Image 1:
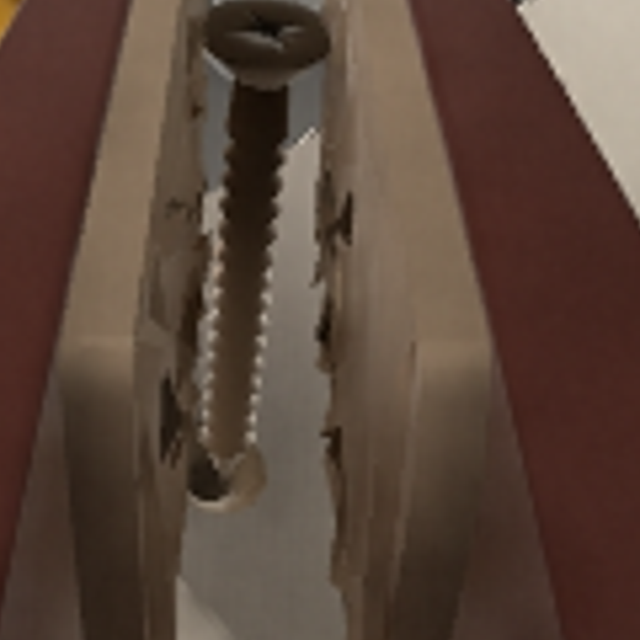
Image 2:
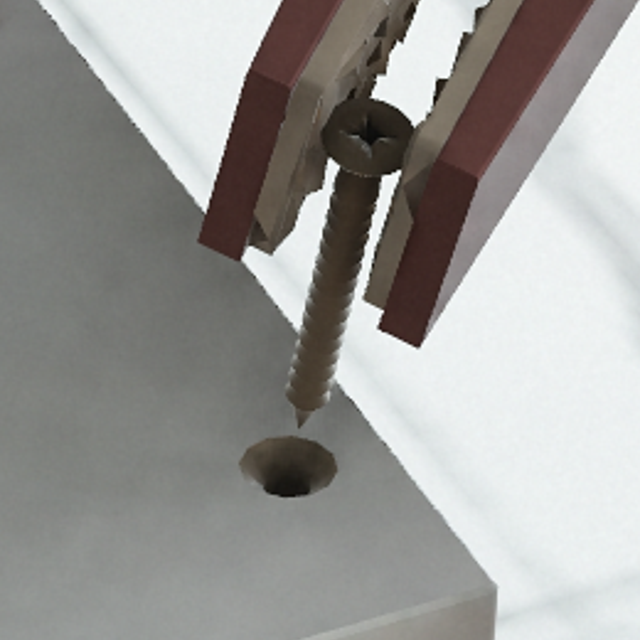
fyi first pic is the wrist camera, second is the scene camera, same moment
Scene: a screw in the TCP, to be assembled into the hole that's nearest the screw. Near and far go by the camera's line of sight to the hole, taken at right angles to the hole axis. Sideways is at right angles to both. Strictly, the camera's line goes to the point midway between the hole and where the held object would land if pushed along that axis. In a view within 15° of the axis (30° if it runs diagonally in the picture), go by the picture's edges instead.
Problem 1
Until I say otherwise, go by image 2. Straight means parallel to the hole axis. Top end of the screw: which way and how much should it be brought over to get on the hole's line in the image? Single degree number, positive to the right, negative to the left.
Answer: -7°
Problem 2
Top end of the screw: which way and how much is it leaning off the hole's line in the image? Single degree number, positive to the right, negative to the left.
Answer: 7°
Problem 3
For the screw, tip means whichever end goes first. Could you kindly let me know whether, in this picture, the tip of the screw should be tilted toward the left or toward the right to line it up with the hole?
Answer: The tip should be tilted toward the right.
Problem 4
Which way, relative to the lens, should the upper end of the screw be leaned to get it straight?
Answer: Away from the lens
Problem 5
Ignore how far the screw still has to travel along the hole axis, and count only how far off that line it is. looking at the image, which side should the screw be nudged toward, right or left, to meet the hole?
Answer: left
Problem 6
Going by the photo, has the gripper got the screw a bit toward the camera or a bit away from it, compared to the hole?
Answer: A bit away from the camera, 2 mm.
